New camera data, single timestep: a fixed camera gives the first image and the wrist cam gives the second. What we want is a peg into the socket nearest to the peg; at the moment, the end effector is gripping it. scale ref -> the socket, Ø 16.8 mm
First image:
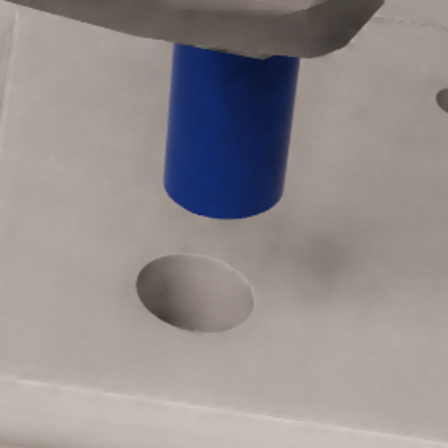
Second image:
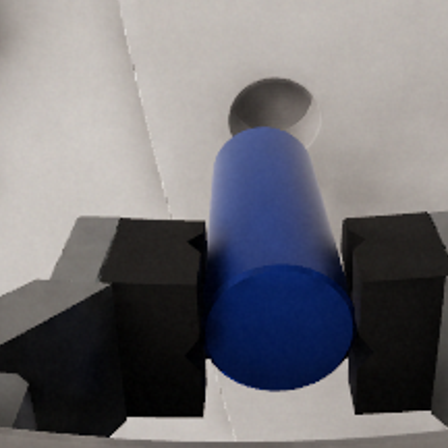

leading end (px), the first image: (223, 185)
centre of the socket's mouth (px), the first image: (195, 291)
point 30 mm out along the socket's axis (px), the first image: (238, 117)
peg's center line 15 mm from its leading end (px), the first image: (232, 89)
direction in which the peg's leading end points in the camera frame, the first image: [0.00, 0.73, 0.68]
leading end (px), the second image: (263, 173)
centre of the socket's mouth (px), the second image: (274, 120)
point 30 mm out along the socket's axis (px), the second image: (284, 197)
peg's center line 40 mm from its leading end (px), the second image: (275, 292)
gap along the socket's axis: 21.0 mm
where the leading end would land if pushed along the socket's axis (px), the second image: (259, 122)
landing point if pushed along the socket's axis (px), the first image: (193, 304)
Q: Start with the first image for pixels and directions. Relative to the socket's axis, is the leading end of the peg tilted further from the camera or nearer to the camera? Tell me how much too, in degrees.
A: 0 degrees
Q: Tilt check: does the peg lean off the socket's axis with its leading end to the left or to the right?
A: right
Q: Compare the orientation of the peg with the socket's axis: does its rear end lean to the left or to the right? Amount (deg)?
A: left, 7 degrees
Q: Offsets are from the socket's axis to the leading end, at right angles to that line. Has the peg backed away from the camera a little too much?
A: No
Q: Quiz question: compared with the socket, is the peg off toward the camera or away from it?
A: Toward it
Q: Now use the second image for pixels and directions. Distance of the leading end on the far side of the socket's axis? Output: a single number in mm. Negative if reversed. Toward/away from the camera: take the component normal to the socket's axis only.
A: 0.1
